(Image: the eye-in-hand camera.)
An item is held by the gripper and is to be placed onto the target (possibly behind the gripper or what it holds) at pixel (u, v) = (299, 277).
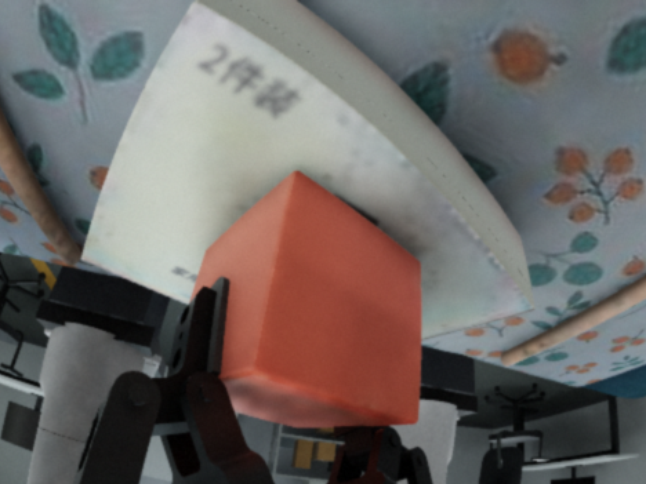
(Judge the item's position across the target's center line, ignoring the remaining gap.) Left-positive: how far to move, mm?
2.7 mm
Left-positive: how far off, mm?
-2.7 mm
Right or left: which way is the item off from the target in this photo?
It's off to the right.
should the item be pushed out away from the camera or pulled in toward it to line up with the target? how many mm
pushed out away from the camera, 23.3 mm
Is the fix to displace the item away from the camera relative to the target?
Yes
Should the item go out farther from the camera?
Yes
